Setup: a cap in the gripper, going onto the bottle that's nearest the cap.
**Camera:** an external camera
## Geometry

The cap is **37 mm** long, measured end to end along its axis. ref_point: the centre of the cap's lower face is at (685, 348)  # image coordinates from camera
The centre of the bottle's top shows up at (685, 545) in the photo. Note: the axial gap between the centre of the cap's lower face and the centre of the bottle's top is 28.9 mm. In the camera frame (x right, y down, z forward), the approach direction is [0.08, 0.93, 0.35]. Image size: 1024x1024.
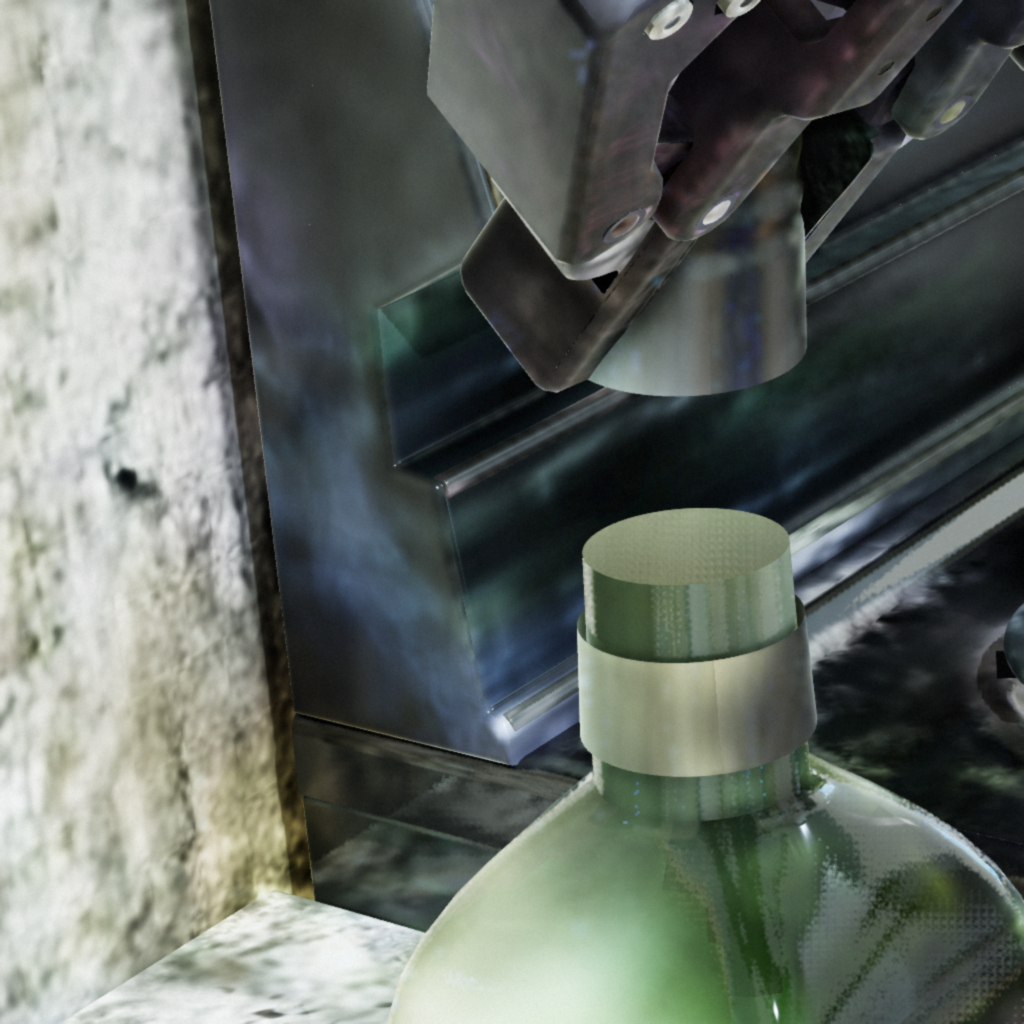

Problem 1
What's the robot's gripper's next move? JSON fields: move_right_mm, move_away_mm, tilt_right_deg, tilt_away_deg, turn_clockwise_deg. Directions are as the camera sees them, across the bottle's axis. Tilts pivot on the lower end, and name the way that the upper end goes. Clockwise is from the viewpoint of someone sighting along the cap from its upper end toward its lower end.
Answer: {"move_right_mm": -1.8, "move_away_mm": 4.7, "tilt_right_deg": -2, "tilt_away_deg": 5, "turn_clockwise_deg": 0}

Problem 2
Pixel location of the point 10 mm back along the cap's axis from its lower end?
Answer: (683, 275)

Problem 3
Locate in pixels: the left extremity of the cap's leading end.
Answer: (565, 353)

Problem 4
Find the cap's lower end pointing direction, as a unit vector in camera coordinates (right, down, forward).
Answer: [0.06, 0.90, 0.43]

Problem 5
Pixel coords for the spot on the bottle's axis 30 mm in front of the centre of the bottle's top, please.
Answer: (670, 329)

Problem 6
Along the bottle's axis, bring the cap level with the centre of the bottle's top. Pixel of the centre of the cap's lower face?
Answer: (700, 557)
